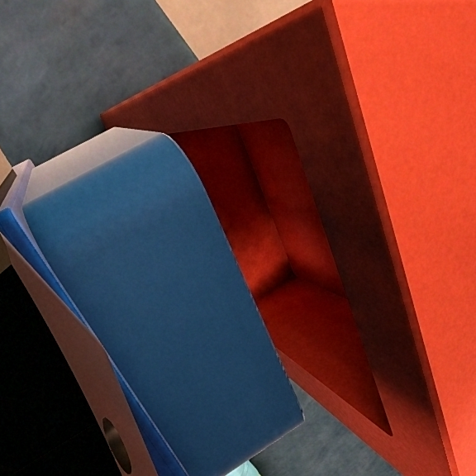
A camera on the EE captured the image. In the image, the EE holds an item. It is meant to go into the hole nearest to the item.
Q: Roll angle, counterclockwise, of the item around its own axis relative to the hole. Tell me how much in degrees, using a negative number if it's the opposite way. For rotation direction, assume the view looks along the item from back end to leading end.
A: -3

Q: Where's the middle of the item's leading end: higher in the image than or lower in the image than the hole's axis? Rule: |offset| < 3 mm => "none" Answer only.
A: Higher

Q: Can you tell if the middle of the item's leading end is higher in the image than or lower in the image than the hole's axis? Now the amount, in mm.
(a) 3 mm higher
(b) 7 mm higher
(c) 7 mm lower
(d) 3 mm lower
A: b

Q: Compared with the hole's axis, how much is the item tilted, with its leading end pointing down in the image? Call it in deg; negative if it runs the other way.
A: +1

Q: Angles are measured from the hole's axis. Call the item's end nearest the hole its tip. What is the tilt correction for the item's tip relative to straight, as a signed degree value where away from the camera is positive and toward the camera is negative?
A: +4°

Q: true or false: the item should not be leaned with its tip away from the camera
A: false

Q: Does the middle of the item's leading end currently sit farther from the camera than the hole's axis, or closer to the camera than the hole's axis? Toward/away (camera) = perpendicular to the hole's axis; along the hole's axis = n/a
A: Closer
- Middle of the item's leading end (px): [195, 254]
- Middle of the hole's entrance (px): [249, 258]
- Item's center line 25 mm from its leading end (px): [94, 313]
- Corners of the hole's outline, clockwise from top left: [151, 136], [286, 117], [394, 439], [234, 314]
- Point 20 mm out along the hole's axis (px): [178, 302]
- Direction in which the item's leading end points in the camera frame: [0.86, -0.49, 0.14]
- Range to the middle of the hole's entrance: 9.7 cm
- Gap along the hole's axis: 12 mm
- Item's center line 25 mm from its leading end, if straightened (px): [94, 315]
